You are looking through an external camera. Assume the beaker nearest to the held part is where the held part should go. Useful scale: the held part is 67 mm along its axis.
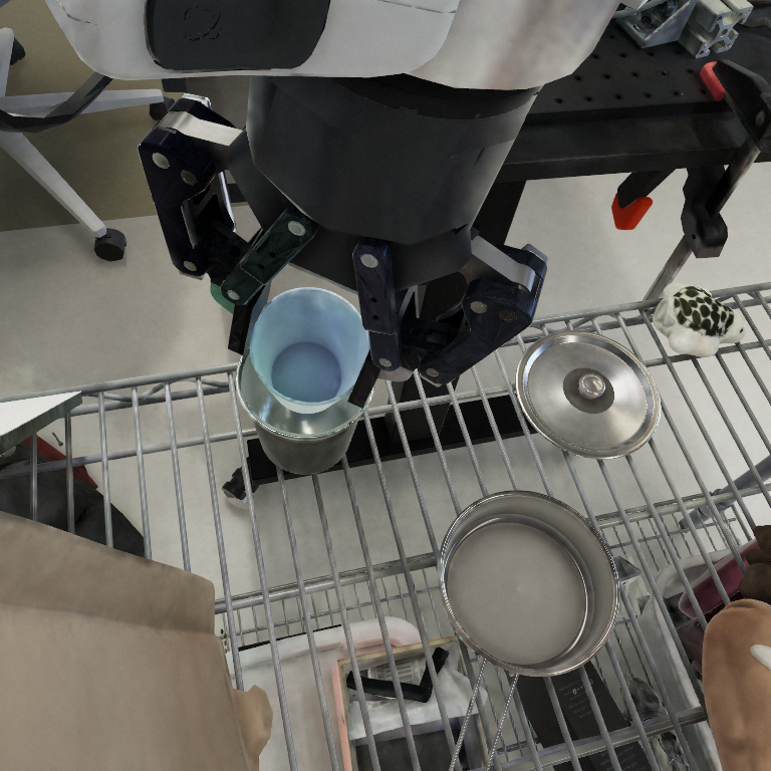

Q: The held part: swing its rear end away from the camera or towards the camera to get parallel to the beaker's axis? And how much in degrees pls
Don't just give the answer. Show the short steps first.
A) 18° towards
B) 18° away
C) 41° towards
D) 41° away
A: If it were straight, the held part would be seen about 31° from end-on
It's seen about 13° from end-on
Its rear end leans 31 - 13 = 18° towards the camera, so its leading end points away from the camera
Answer: B
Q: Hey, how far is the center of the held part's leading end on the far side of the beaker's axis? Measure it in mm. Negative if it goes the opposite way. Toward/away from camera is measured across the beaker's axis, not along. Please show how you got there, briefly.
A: Leading end at (306, 376), beaker at (306, 376)
Gap along the axis ≈ 7.6 mm
Pushed straight in, it lands at (306, 384)
Its miss has a component of 7.8 px towards the camera
Scale that way ≈ 1.61 px/mm
Offset = 7.8 / 1.61 = 4.8 mm
Answer: -4.8
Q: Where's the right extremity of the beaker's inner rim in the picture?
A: (372, 376)
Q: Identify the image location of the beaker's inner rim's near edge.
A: (305, 436)
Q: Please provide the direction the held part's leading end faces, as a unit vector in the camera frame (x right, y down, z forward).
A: [-0.14, 0.21, 0.97]
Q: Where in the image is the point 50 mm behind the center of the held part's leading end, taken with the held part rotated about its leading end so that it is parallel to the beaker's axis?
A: (306, 321)
